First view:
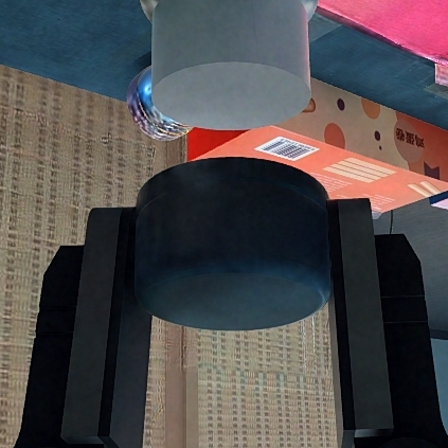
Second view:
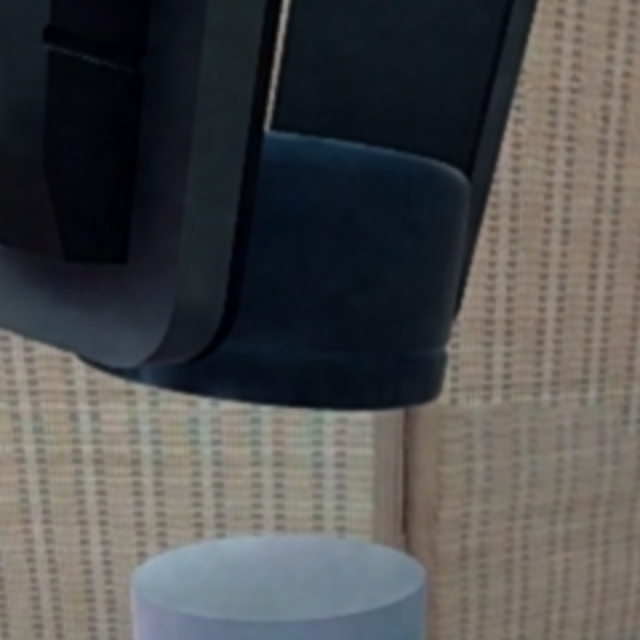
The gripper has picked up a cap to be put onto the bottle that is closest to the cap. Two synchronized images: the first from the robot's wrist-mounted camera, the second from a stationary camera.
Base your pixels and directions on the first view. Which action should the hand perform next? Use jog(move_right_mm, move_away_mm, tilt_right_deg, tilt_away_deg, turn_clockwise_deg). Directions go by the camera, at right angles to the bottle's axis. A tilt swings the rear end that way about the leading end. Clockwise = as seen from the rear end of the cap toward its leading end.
jog(-0.1, -1.8, 1, 9, 0)
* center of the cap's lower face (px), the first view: (233, 203)
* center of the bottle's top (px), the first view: (231, 100)
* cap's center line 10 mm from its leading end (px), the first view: (233, 259)
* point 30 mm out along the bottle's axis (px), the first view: (234, 272)
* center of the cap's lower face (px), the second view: (259, 371)
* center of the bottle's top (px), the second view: (277, 569)
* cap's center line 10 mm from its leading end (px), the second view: (272, 251)
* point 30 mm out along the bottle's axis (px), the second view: (273, 221)
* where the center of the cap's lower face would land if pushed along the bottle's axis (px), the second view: (262, 566)
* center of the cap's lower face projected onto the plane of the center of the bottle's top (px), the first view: (232, 104)
